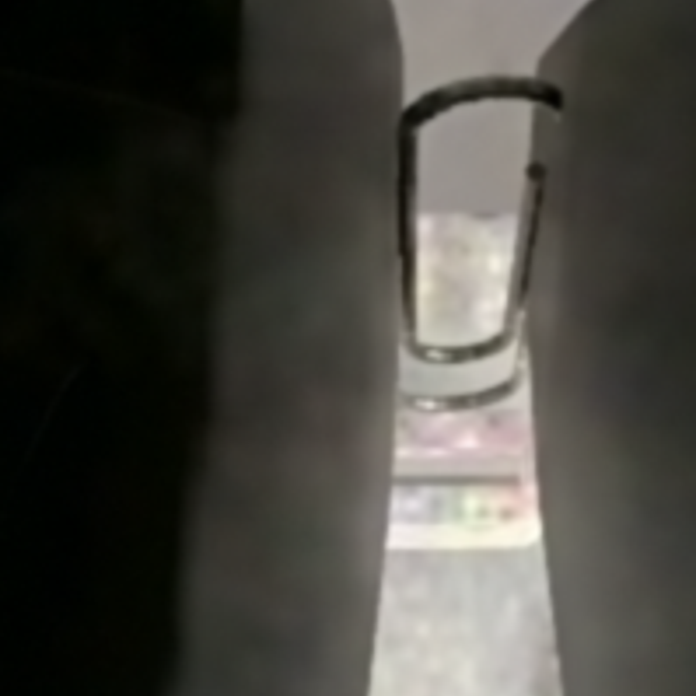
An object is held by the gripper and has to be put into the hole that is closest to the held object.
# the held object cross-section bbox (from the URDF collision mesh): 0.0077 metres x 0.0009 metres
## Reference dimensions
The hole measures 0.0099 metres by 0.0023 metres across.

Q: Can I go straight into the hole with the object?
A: Not yet. Twist the object 6 degrees clockwise, as seen from its tail end. Then push it straight in.

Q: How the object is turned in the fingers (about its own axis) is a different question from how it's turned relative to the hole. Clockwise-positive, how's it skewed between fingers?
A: -6°

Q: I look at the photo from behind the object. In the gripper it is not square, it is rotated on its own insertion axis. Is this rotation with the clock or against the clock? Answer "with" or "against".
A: against

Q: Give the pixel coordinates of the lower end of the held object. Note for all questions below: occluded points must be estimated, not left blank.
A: (454, 406)

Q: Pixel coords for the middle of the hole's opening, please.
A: (445, 465)

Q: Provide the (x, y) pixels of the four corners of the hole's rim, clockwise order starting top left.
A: (365, 447), (525, 446), (526, 483), (364, 484)

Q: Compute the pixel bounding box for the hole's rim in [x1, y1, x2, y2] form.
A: [364, 446, 526, 484]

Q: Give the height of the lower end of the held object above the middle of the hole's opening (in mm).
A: 10.3

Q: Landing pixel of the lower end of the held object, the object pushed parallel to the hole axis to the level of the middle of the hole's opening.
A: (453, 459)

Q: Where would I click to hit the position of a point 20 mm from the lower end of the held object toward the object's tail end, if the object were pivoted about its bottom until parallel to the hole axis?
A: (459, 259)

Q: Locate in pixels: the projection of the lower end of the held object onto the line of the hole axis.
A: (446, 413)
